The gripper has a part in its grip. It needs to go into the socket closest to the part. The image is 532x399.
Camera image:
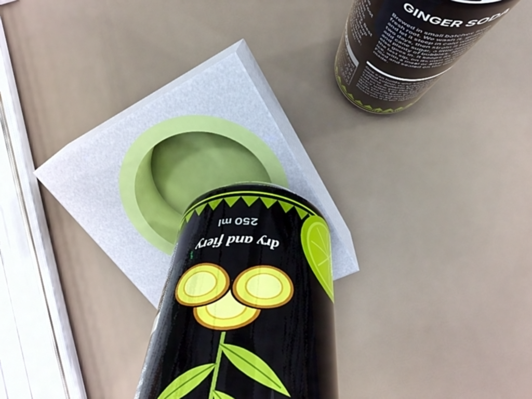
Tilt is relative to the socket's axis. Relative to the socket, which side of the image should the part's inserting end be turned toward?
Right
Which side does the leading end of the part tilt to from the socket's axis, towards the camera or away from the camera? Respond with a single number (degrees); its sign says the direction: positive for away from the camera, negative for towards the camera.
-18
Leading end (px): [256, 221]
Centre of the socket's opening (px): [204, 197]
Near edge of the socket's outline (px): [216, 133]
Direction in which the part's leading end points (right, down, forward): [0.06, -0.74, 0.67]
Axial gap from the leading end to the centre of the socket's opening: 13.3 mm
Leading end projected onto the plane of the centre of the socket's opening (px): [258, 204]
